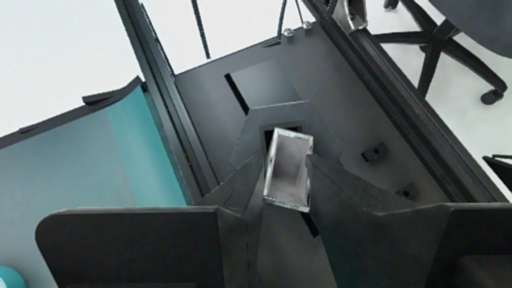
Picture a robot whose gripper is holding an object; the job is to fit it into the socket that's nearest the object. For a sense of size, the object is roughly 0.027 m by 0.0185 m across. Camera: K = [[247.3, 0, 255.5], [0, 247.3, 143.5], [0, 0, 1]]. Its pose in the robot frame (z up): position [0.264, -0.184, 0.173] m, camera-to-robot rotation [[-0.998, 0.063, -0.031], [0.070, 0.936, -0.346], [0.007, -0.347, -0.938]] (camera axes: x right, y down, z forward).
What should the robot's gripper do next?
Roll the object 22° counterclockwise, as seen from its rear end. Then push it straight in.
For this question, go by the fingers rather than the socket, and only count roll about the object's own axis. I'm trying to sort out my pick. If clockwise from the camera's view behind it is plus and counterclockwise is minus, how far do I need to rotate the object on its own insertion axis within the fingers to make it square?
-15°
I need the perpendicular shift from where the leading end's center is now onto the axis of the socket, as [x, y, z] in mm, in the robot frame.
[0.0, -0.2, 0.1]
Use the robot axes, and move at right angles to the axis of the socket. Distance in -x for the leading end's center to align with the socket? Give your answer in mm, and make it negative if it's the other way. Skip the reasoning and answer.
0.0
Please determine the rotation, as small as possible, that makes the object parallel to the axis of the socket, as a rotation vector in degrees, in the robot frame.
[0, 0, 0]
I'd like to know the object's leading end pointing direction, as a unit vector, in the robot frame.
[-0.07, -0.48, -0.87]
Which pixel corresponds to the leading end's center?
(286, 157)
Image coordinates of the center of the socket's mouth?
(285, 155)
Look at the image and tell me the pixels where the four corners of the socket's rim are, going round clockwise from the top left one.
(263, 130), (301, 125), (307, 178), (270, 183)
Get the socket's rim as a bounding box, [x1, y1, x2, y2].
[263, 125, 307, 183]
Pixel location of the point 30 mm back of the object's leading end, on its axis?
(293, 174)
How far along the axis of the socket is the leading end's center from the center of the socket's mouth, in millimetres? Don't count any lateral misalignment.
Hard to tell from nearly end-on: about 0 to 14 mm. A side view would help.
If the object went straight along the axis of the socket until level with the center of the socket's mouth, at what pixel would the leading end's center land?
(285, 155)
